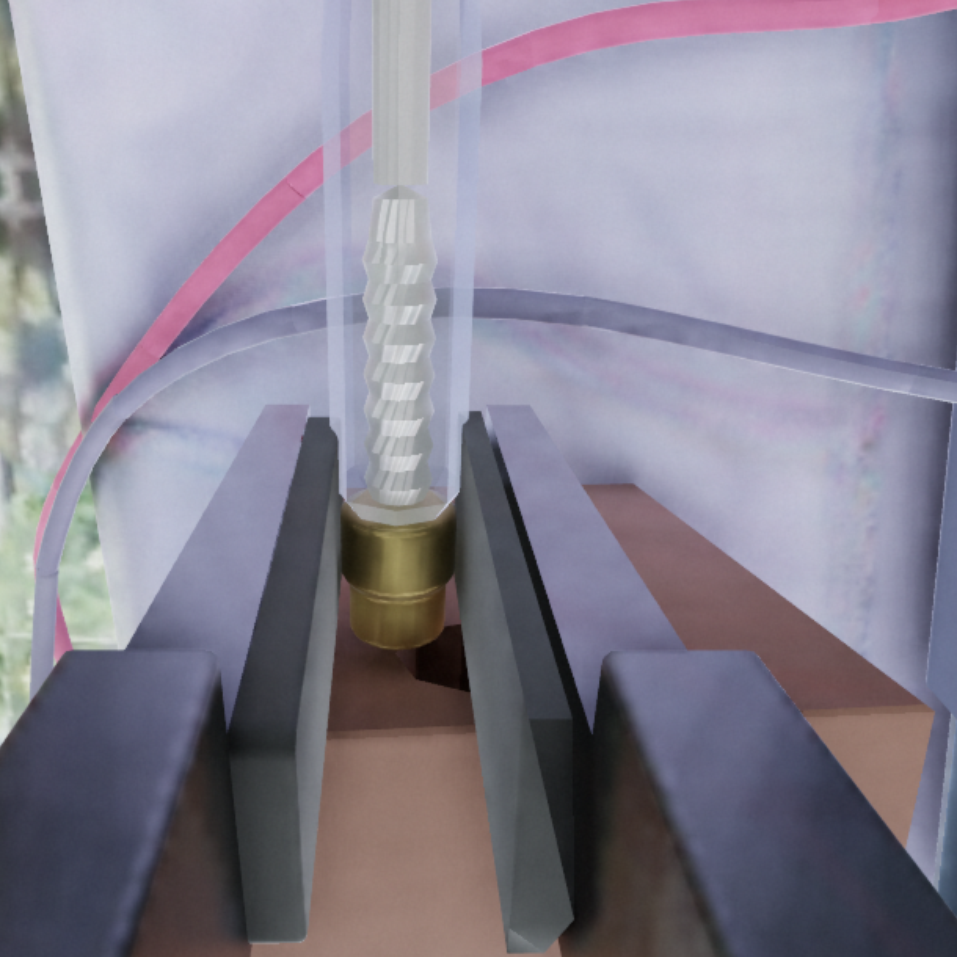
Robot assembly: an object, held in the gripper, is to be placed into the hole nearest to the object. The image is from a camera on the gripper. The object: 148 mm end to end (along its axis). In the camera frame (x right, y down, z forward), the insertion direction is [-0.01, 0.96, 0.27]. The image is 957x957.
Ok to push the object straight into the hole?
Not yet. Tilt the object's rear end 6° farther from the camera, pivoting on its leading end. Move the object 6.7 mm right. Then guide it straight in.
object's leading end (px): x=397, y=630
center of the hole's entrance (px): x=465, y=655
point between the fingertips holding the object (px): x=397, y=483
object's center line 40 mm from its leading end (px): x=399, y=199
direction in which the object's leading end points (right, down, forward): [0.00, 0.93, 0.36]
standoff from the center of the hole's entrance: 2.3 mm
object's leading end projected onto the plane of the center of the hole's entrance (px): x=396, y=651
